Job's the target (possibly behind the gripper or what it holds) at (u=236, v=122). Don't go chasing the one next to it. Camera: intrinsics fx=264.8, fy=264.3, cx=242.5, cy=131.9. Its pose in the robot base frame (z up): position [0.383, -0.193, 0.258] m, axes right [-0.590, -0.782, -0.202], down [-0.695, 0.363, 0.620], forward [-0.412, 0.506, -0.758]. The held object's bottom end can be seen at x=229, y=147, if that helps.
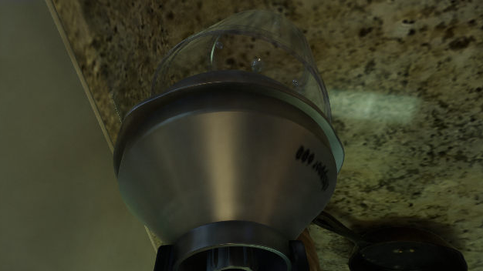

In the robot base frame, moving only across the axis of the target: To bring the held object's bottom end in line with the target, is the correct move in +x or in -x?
+x
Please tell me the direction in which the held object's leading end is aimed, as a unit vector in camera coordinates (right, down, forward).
[-0.06, -0.64, 0.76]
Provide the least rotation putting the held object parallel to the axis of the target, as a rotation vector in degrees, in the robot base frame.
[-11, 10, 0]
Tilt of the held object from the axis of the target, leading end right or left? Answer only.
left
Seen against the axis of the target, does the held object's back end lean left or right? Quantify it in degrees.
right, 15 degrees
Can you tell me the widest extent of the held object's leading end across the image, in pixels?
174 px
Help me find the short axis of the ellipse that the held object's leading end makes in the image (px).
129 px
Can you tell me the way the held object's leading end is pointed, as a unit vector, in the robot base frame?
[0.17, 0.20, -0.97]
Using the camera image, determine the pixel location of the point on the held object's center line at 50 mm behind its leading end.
x=230, y=208
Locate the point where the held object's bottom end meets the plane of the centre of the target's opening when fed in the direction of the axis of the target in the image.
x=235, y=130
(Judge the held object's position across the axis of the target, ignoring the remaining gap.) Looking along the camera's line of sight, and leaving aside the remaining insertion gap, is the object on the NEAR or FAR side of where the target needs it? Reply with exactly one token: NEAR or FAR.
FAR
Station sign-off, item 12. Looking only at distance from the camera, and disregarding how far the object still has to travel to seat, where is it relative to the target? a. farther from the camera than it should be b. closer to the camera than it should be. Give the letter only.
a
